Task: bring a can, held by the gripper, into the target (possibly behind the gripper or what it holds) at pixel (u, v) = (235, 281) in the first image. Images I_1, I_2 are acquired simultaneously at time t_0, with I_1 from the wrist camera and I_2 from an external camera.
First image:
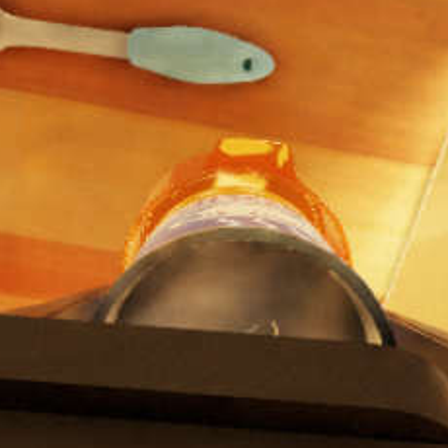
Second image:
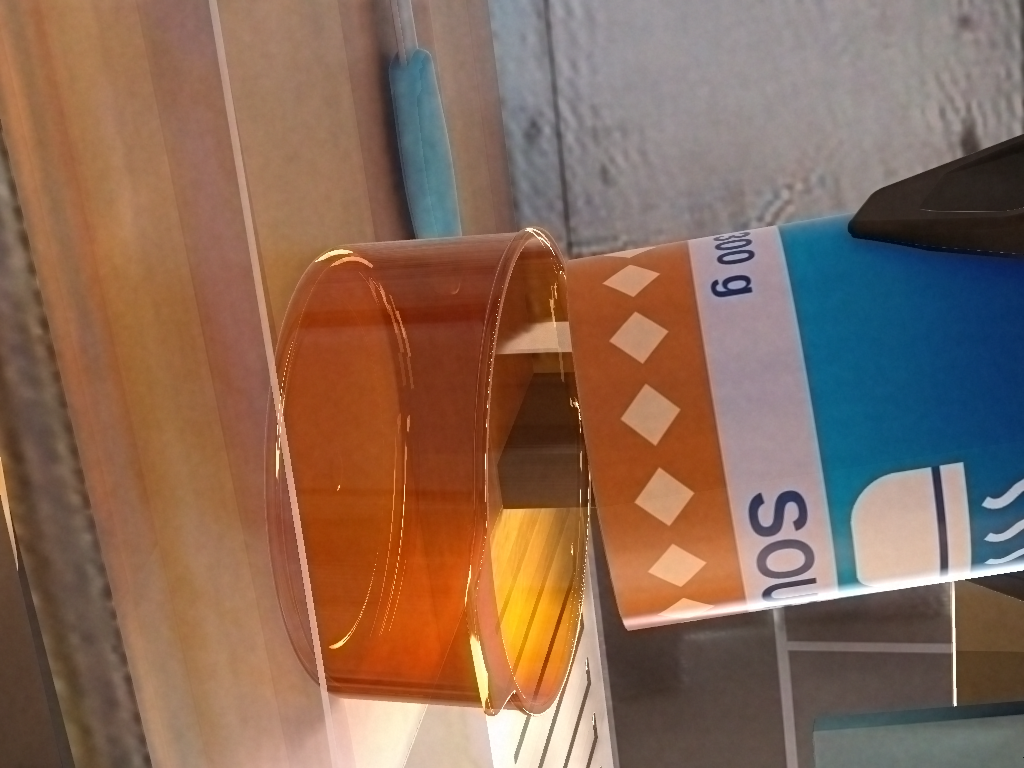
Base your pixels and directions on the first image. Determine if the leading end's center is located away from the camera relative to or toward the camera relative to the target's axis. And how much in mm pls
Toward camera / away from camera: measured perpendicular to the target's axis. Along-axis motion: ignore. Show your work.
The first image: leading end at (233, 279), target at (235, 281)
The second image: leading end at (597, 445), target at (543, 470)
Let g be the gap along the axis, d the offset away from the first image's camera, and s the offset to the right in the first image
s ≈ -0.6 mm
In the first image it looks -0.7 mm out along the axis: 0.47 g + 0.88 d = -0.7
In the second image it looks 9.4 mm out along the axis: 0.98 g - 0.15 d + 0.16 s = 9.4
Solving: g = 8.8 mm, d = -5.5 mm
Final answer: toward, 5.5 mm
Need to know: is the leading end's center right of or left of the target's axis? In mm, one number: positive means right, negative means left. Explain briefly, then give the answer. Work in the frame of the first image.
Leading end at (233, 279), target at (235, 281)
Gap along the axis ≈ 8.9 mm
Pushed straight in, it lands at (232, 268)
Its miss has a component of 1.6 px left
Scale that way ≈ 2.76 px/mm
Offset = 1.6 / 2.76 = 0.6 mm
Final answer: -0.6
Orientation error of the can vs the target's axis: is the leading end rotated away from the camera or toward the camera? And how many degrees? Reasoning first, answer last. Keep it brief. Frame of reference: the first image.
If it were straight, the can would be seen about 28° from end-on
It's seen about 16° from end-on
Its back end leans 28 - 16 = 12° toward the camera, so its leading end points away from the camera
Final answer: away, 12°
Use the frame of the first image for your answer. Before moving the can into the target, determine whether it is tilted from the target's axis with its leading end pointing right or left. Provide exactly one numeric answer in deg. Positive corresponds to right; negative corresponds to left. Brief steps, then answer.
Leading end at (233, 279)
30 mm back along its center line: (235, 308)
If it were straight, that would be at (237, 326)
The difference has a component of 1.2 px left
At about 3.37 px/mm, that's 1.2 / 3.37 = 0.4 mm
Its back end leans asin(0.4 / 30) = 1° that way, so its leading end points right
Final answer: 1
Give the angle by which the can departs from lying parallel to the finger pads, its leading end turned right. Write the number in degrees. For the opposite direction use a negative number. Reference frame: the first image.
1
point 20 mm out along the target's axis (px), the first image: (238, 309)
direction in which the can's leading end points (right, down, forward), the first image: [0.04, -0.27, 0.96]
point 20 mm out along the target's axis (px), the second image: (657, 470)
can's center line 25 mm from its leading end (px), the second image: (740, 422)
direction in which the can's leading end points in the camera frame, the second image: [-0.98, 0.16, 0.09]
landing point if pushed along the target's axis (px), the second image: (547, 445)
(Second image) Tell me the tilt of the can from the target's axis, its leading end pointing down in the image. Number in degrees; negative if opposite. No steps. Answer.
9
